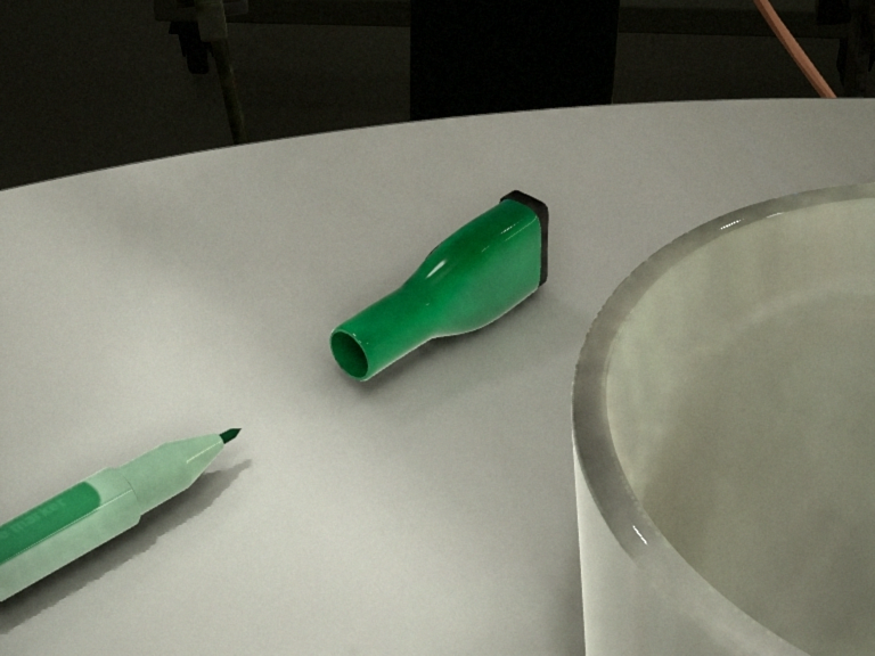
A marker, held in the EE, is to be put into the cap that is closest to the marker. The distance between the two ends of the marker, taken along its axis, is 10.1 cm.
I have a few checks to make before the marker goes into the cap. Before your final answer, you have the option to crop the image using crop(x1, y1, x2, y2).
crop(30, 220, 390, 580)
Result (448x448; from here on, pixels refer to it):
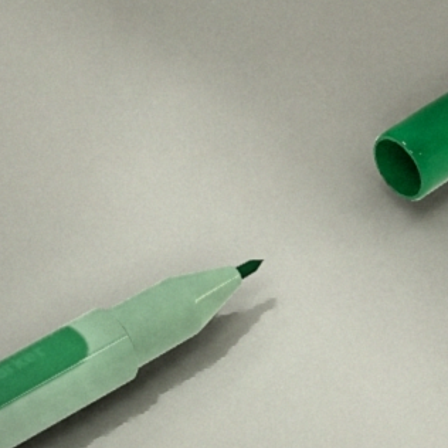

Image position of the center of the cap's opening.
(398, 167)

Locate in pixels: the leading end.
(264, 259)

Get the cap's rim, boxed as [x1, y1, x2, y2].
[375, 139, 420, 196]

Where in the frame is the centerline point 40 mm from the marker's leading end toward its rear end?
(15, 398)

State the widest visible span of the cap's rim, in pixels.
64 px

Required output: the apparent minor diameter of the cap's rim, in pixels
34 px

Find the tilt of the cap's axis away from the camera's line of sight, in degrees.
58°

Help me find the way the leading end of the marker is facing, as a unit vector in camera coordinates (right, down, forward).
[0.72, -0.40, 0.57]

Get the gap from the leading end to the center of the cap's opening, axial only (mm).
24.9 mm

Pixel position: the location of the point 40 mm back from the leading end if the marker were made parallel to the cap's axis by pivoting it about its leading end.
(25, 415)

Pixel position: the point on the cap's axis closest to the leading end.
(264, 255)

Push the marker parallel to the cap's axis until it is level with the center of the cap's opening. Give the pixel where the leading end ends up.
(397, 171)
